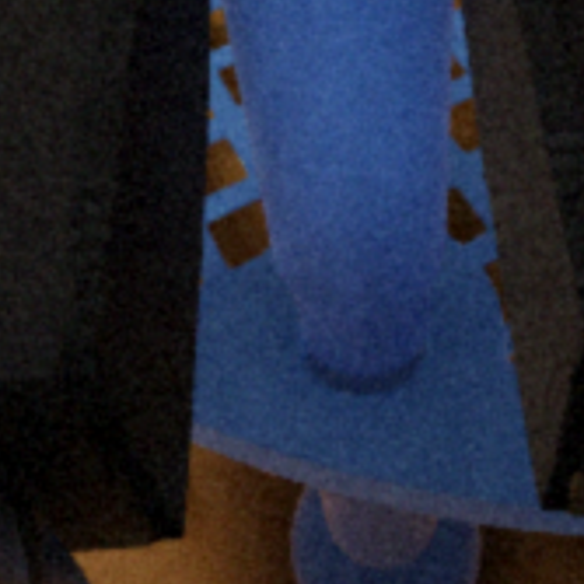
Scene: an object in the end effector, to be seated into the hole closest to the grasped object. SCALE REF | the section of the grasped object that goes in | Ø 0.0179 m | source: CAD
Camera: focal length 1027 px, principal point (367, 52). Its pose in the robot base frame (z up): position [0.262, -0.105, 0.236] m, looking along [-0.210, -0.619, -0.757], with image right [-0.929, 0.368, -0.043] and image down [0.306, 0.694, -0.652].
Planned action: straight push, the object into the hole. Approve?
Yes. It's lined up and straight, so guide it straight in.

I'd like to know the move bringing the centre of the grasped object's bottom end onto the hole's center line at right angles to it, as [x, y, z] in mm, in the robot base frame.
[0.3, 0.1, 0.0]

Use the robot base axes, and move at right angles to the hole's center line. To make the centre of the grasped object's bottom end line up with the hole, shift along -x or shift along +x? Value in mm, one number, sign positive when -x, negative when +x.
-0.3
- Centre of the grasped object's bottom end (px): (365, 317)
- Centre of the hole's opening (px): (363, 329)
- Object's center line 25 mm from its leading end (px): (356, 217)
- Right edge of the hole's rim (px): (431, 322)
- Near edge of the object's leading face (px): (371, 380)
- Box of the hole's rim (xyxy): [296, 268, 431, 395]
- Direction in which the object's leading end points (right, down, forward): [0.04, 0.67, 0.74]
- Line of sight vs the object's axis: 28°
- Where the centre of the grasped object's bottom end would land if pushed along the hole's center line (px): (366, 328)
